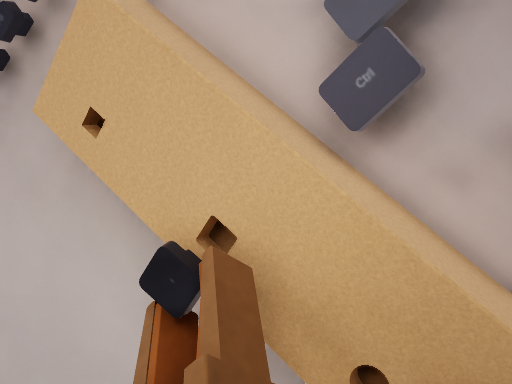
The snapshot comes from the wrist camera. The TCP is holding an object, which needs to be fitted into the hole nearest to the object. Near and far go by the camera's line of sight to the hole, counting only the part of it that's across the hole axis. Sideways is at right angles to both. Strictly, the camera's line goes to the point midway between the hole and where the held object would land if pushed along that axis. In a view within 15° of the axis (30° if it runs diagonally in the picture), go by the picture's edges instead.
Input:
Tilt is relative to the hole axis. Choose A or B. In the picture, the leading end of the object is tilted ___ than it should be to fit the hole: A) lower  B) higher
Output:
B
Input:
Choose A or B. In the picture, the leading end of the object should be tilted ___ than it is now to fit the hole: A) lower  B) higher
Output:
A
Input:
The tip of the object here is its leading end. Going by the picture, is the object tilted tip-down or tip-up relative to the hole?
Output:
tip-up
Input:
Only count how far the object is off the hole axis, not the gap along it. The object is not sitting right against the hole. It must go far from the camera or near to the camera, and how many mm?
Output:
Near to the camera, by 3.4 mm.
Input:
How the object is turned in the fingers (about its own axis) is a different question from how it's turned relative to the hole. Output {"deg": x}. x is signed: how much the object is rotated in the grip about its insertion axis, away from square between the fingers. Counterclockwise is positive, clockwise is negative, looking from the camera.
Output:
{"deg": 11}
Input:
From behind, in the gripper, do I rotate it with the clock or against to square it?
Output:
with
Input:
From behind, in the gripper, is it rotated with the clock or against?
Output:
against
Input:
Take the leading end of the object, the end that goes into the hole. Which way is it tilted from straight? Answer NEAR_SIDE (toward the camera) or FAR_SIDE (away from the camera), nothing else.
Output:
FAR_SIDE
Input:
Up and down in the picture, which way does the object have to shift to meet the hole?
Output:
Up
